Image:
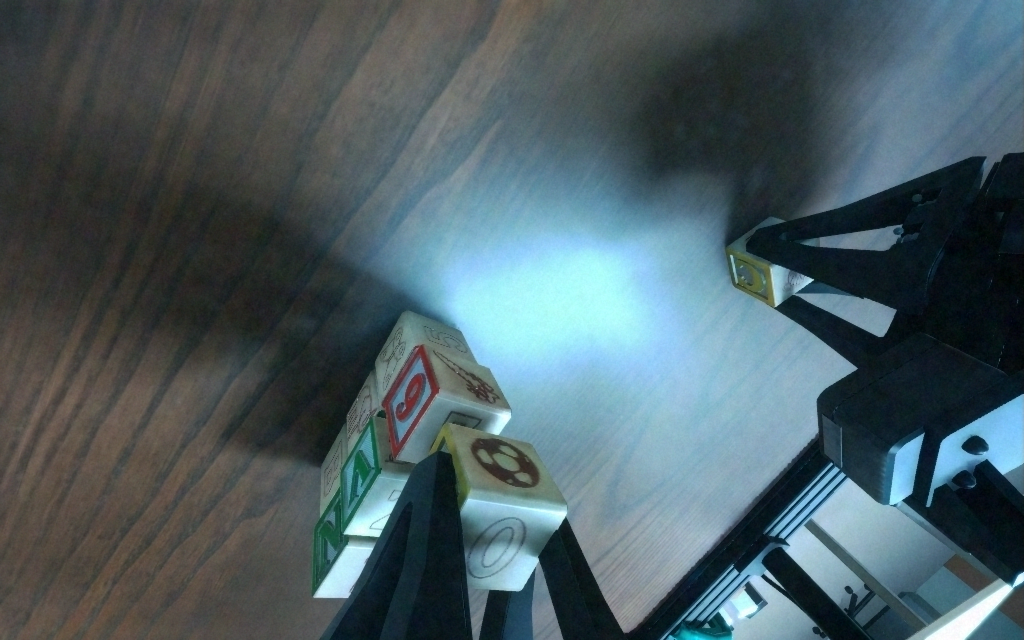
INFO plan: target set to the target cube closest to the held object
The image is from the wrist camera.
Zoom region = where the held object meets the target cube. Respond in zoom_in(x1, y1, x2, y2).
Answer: zoom_in(300, 300, 580, 580)
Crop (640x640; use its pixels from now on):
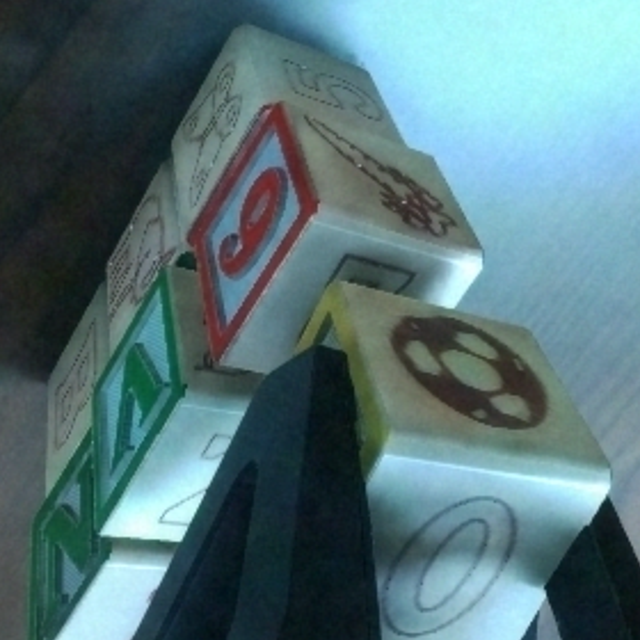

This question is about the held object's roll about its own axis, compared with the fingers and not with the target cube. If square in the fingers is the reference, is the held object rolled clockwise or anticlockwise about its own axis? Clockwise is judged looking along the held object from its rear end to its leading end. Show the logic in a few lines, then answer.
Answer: Across its leading end, its midline runs from [284, 368] to [478, 407]
Square in the fingers, that would run from [288, 360] to [474, 413]
So it's rolled about 4° anticlockwise
Answer: Anticlockwise

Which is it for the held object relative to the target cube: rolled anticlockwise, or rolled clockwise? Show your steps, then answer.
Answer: Across its leading end, its midline runs from [284, 368] to [478, 407]
Matched to the target cube, that would run from [287, 361] to [474, 412]
So it's rolled about 4° anticlockwise
Answer: Anticlockwise

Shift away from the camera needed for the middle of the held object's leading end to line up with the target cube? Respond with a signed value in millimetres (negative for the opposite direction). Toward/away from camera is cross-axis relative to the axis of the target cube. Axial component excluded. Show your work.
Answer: Leading end at [386, 388], target cube at [356, 313]
Gap along the axis ≈ 11.2 mm
Pushed straight on, it lands at [365, 331]
Its miss has a component of 20.3 px further from the camera
Scale that way ≈ 4.88 px/mm
Offset = 20.3 / 4.88 = 4.2 mm
Answer: -4.2

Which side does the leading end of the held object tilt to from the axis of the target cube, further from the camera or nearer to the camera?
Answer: Further

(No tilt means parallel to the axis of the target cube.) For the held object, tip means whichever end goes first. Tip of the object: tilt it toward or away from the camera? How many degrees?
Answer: Toward, 7°

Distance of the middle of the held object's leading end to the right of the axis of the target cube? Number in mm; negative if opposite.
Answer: 0.5
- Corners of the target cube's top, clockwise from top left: [315, 208], [489, 262], [390, 403], [213, 369]
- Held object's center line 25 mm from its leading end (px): [437, 531]
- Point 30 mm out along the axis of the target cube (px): [416, 485]
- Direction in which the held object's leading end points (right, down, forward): [-0.33, -0.35, 0.88]
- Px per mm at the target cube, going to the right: 7.1
